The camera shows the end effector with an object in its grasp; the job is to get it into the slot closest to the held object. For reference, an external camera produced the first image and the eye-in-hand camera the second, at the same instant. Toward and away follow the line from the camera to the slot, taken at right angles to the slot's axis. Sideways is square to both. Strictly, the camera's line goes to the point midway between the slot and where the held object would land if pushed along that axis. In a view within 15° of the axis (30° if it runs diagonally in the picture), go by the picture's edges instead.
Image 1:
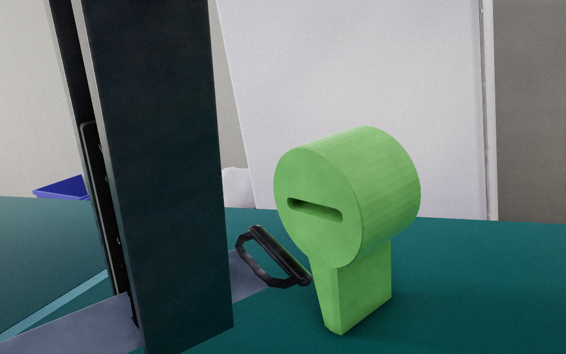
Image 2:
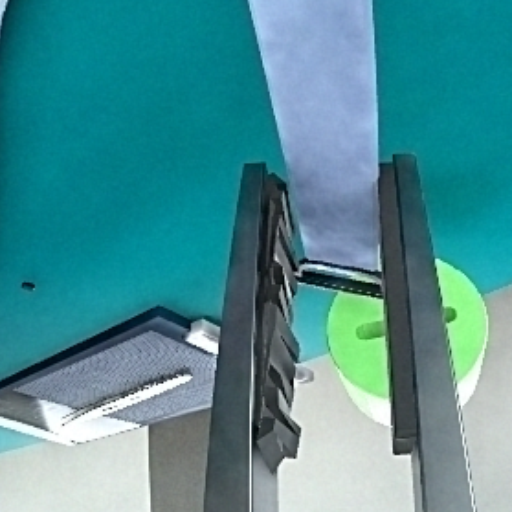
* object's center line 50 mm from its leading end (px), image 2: (310, 152)
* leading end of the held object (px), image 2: (343, 289)
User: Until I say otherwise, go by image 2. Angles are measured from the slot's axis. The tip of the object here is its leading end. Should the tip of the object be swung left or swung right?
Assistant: It should be swung right.
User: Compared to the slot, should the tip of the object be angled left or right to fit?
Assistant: Right.
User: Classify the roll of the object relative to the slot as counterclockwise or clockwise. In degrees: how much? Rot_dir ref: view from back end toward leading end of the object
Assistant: clockwise, 23 degrees
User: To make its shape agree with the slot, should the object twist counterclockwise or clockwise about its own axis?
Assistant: counterclockwise
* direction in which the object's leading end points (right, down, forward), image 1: [0.79, -0.28, 0.55]
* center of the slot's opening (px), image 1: (312, 209)
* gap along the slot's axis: 24.7 mm
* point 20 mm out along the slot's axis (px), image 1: (268, 230)
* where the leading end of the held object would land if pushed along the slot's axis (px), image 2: (356, 330)
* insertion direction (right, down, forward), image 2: [0.11, 0.57, 0.81]
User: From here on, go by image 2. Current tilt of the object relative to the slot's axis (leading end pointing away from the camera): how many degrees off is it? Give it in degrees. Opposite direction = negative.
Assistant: 1
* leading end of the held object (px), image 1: (284, 250)
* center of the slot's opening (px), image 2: (406, 323)
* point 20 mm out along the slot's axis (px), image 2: (402, 290)
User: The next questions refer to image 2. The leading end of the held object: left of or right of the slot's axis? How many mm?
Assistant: left, 14.1 mm
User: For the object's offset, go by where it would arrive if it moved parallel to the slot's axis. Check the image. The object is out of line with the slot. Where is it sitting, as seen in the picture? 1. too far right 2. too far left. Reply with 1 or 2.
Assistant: 2
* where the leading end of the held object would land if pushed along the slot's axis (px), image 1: (342, 220)
